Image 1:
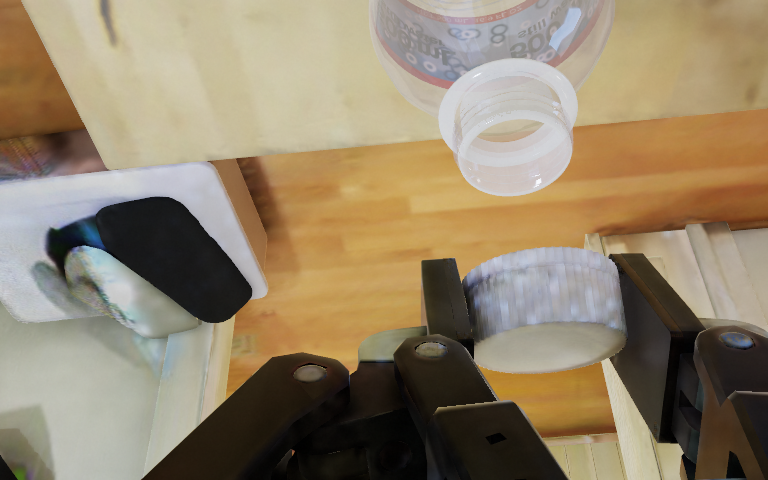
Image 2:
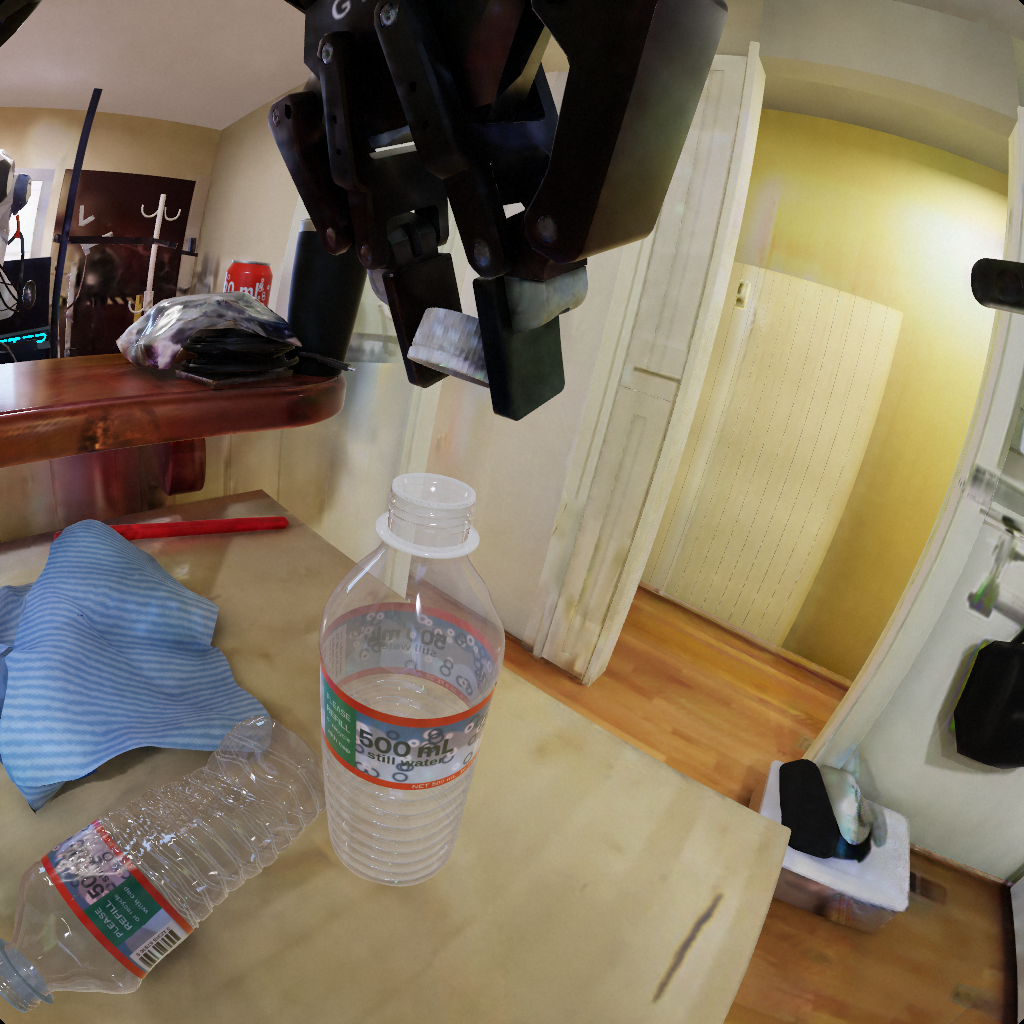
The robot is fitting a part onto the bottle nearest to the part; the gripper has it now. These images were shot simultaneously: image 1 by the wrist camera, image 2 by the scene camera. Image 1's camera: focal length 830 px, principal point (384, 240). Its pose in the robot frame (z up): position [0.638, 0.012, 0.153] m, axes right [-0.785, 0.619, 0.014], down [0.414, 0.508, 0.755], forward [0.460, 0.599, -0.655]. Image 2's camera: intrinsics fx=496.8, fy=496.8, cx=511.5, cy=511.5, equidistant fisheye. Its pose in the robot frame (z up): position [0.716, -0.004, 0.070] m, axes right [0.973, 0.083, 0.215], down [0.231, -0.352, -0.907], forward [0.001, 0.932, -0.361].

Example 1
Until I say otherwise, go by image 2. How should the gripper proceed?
Swing the part's back end 9 degrees left and 10 degrees toward the camera, pivoting on its leading end. Move the part 2 mm toward the camera. Then slide it straight on.
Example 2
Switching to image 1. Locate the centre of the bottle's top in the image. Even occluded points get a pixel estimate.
(515, 157)
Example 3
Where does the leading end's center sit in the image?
(537, 279)
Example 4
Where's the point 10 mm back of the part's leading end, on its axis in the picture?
(544, 327)
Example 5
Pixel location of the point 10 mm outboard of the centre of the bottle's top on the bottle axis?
(520, 190)
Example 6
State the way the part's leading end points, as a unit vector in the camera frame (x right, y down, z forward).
[-0.04, -0.89, 0.46]
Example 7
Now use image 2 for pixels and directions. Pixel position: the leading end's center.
(457, 375)
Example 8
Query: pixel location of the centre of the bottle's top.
(434, 487)
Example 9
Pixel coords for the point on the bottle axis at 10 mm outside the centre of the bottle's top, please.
(440, 455)
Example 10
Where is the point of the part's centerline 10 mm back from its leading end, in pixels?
(470, 341)
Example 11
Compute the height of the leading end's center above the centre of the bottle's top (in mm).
33 mm
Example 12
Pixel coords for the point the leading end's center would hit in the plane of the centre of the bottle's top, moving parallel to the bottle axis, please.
(436, 486)
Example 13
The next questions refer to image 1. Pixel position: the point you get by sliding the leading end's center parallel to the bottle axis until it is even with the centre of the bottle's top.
(517, 162)
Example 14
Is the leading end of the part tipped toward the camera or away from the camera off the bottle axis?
toward
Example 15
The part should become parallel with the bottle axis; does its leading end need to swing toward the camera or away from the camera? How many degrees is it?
away, 14 degrees
